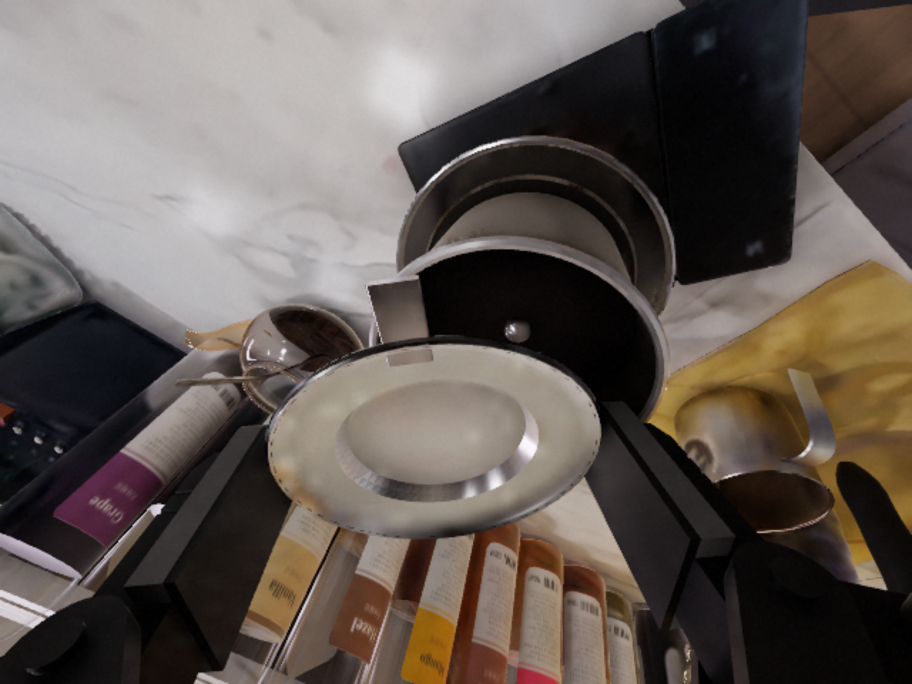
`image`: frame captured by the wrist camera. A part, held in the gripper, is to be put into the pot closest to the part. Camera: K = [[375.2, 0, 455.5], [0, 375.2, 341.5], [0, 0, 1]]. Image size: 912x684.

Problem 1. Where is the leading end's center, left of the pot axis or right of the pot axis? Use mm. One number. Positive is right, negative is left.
-13
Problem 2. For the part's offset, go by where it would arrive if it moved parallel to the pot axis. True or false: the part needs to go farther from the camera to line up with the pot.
False
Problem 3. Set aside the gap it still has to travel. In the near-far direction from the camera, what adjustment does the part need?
Move it nearer the camera.
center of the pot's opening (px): (505, 378)
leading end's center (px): (437, 430)
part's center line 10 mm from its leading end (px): (439, 468)
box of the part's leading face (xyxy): [344, 363, 527, 480]
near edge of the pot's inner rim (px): (546, 255)
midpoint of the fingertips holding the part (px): (438, 441)
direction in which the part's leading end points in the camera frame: [-0.08, -0.64, 0.77]
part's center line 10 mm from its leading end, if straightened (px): (425, 466)
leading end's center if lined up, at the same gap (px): (496, 425)
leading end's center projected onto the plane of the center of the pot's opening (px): (452, 386)
